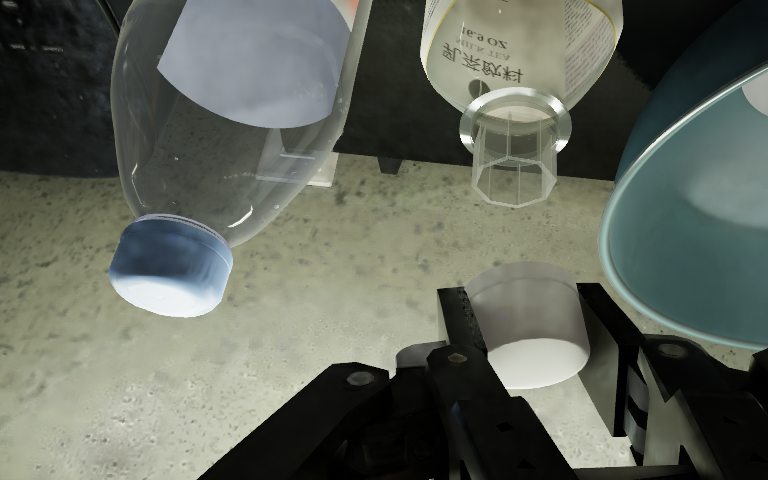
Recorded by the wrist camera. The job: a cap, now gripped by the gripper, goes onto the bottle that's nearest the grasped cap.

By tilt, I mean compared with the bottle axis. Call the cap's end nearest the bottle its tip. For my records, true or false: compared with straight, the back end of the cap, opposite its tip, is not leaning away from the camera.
True
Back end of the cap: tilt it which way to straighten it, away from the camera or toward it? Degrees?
Away from the camera, 5°
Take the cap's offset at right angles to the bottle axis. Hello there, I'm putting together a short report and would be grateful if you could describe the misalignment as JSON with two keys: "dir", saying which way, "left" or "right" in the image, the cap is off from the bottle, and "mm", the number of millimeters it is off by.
{"dir": "right", "mm": 2.0}
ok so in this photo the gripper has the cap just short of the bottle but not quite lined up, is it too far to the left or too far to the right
too far to the right
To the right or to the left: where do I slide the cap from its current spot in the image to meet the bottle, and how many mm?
To the left, 2.0 mm
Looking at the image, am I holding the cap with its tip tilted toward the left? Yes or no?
Yes
